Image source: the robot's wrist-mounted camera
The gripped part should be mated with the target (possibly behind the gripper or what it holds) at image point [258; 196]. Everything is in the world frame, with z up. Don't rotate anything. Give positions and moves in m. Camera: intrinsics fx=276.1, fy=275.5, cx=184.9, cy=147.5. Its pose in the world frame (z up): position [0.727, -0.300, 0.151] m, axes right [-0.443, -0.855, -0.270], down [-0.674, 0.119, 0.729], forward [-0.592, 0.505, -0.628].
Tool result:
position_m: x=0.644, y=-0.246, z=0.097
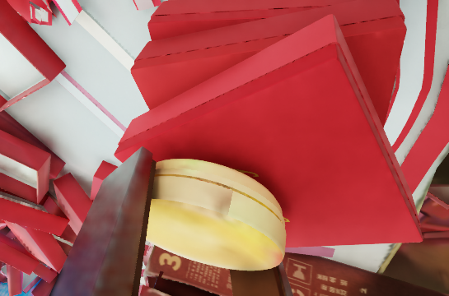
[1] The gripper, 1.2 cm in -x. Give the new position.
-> x=0.632, y=-0.246, z=0.097
